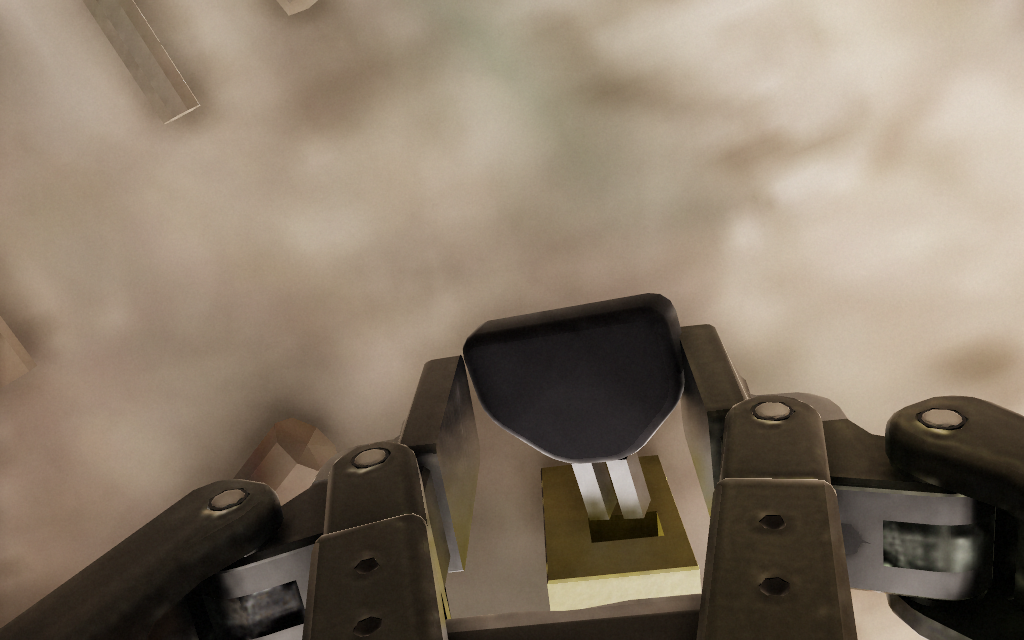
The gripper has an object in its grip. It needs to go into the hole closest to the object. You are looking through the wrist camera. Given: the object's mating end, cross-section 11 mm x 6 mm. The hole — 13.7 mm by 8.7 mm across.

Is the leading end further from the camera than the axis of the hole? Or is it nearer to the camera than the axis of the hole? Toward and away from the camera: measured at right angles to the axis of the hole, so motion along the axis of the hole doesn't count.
further
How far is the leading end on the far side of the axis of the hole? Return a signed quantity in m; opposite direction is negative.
0.002
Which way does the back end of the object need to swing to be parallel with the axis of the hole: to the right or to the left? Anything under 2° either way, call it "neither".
right
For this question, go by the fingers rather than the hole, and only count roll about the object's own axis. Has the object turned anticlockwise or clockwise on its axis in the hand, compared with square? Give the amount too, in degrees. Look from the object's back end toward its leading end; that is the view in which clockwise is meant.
clockwise, 19°
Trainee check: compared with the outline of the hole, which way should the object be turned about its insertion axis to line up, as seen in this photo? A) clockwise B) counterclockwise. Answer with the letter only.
B
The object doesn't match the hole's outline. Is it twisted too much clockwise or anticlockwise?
clockwise
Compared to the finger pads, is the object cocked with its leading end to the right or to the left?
right
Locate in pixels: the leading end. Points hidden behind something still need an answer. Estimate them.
(620, 510)
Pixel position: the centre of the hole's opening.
(624, 526)
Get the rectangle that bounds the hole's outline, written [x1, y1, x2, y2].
[587, 511, 664, 542]
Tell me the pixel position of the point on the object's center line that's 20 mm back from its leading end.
(592, 420)
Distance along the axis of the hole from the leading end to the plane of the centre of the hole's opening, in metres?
0.003 m
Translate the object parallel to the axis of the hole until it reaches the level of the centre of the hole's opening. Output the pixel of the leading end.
(621, 521)
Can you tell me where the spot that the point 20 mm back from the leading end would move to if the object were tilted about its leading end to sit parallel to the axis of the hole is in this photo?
(612, 416)
